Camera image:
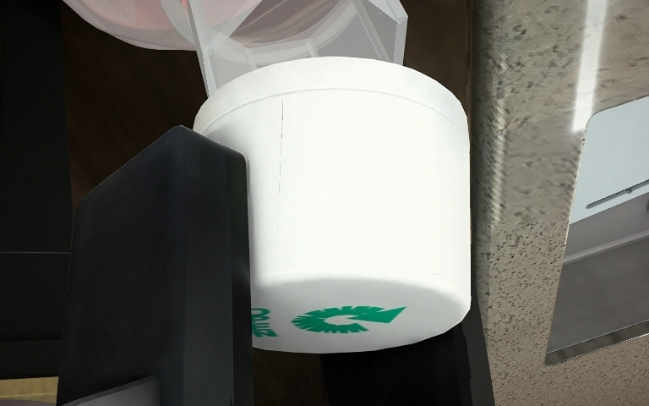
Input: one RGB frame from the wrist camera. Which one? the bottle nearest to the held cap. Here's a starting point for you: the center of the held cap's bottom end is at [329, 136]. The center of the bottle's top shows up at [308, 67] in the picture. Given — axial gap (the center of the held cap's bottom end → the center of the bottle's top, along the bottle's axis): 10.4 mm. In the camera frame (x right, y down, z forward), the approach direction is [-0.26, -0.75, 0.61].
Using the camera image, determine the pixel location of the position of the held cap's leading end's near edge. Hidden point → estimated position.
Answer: [290, 57]
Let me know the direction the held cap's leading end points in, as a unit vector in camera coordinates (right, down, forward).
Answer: [-0.02, -0.91, 0.42]
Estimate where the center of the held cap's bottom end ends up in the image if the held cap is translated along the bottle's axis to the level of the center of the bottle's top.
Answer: [308, 80]
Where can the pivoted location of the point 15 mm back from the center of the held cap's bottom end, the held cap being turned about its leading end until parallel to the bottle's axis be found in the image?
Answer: [365, 231]
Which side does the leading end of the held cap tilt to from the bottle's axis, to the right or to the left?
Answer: Right
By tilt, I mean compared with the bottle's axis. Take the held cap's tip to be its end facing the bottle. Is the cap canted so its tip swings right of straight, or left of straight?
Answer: Right
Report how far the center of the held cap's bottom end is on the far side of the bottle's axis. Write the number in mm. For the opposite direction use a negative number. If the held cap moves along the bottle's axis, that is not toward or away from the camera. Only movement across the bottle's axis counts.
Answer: 2.2
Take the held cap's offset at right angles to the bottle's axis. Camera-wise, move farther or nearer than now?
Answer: Nearer
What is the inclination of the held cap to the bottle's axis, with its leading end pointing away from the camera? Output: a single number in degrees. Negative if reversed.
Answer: -10
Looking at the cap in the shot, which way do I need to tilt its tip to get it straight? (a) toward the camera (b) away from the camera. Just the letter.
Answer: b
